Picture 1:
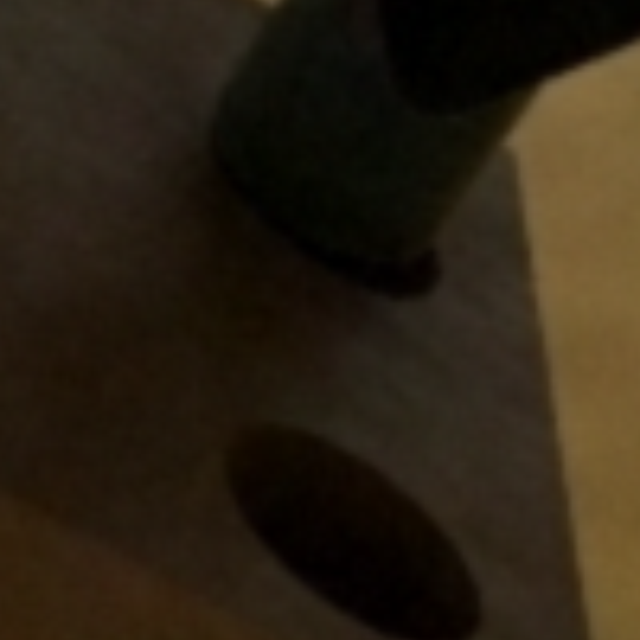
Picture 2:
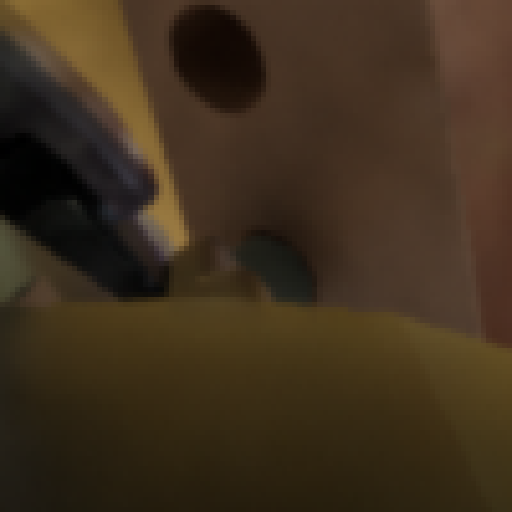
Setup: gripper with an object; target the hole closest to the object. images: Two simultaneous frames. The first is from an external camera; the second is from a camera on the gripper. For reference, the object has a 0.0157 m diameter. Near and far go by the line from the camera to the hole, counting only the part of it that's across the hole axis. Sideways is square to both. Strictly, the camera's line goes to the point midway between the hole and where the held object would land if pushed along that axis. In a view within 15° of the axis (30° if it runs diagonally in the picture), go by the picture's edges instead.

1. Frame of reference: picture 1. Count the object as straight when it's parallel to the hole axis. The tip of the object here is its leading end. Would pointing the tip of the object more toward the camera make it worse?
No

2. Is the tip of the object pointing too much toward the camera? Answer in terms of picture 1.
No

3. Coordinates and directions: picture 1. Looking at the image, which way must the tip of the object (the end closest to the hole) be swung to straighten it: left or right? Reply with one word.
left

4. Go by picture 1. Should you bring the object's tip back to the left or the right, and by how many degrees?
The left, 3.7°

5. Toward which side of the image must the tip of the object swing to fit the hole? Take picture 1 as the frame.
Left

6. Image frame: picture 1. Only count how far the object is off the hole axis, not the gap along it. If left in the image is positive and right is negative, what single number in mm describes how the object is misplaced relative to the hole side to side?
+0.9 mm

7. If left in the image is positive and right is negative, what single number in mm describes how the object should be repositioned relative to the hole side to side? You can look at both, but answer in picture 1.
-0.9 mm

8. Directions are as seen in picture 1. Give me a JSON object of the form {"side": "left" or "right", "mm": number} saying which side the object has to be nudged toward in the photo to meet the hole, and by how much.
{"side": "right", "mm": 0.9}
